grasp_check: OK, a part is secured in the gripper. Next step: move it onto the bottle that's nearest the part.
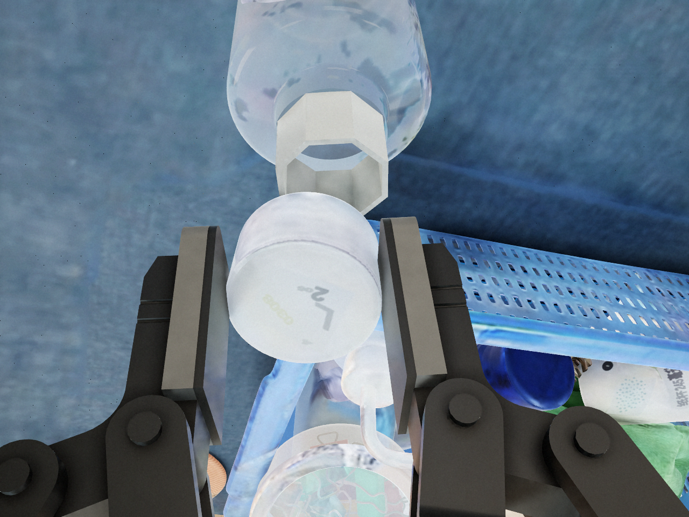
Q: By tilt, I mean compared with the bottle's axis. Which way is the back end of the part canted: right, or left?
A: It's canted left.

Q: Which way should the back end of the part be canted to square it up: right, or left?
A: It should be canted right.

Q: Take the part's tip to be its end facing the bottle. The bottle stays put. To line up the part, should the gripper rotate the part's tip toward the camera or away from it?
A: Rotate the tip 13.9° toward the camera.

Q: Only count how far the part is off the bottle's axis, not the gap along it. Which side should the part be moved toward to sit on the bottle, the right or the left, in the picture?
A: right

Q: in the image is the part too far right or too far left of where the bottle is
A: too far left

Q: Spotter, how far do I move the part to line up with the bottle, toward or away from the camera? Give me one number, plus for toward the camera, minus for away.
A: +12 mm
